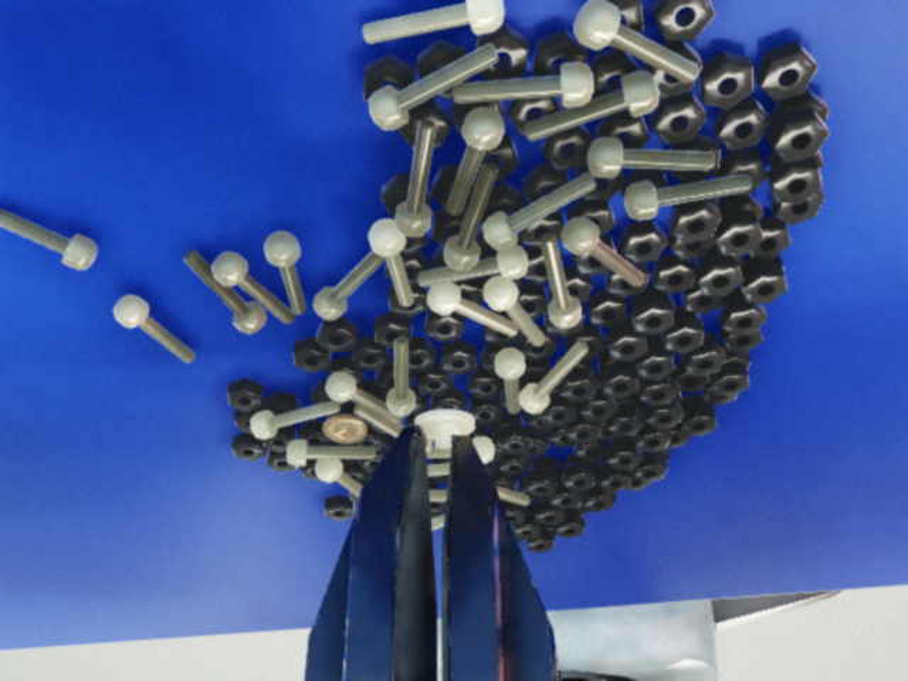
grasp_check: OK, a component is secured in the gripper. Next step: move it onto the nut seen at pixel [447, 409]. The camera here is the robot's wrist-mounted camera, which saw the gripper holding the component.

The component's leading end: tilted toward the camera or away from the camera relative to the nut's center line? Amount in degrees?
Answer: toward, 14.7 degrees
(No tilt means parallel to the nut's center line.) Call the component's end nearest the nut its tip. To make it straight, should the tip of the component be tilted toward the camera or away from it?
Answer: The tip should be tilted 14.7° away from the camera.
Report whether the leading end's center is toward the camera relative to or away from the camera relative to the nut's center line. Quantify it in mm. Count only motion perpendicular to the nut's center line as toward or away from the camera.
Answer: toward, 18.1 mm
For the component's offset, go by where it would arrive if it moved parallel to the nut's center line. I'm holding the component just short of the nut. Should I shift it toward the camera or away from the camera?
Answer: I should shift it away from the camera.
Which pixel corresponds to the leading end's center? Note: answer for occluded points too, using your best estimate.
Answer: [444, 420]
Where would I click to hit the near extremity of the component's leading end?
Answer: [444, 409]
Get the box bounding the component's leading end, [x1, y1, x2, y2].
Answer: [414, 409, 474, 431]
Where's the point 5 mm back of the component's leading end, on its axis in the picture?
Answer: [445, 445]
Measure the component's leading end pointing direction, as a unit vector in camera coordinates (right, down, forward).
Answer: [-0.03, -0.89, 0.46]
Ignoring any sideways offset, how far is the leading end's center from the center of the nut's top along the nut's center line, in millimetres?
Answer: 16.7 mm
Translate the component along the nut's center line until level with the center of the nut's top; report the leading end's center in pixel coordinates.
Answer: [444, 355]
